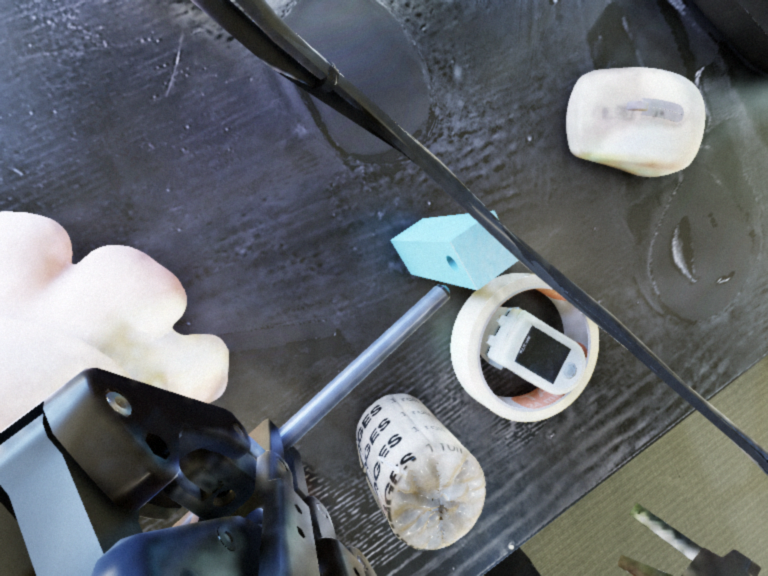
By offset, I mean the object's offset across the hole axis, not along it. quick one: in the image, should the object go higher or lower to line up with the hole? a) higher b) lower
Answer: a
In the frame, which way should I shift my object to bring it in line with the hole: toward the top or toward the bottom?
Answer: top
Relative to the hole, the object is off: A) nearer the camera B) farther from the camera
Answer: B
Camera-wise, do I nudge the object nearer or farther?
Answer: nearer
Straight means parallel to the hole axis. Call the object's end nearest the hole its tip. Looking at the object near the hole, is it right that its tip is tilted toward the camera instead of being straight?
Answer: No
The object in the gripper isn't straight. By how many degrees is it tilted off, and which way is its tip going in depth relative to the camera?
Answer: 6°, tip away from the camera
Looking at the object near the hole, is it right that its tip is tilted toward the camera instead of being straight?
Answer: No
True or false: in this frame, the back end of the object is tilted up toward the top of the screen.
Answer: False
